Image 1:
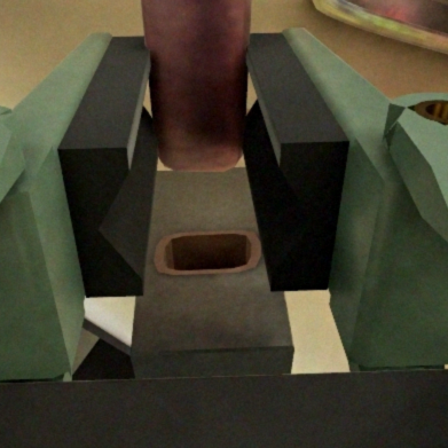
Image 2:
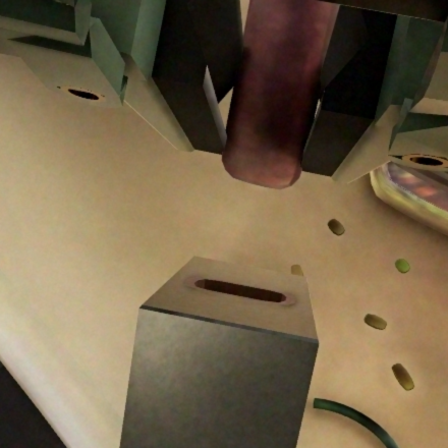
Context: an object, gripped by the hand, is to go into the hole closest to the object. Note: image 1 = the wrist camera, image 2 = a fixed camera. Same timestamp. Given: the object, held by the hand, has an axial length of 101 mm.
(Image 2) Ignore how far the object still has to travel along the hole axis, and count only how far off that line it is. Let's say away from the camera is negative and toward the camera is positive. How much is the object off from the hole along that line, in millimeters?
-2.6 mm
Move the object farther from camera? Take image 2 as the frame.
No
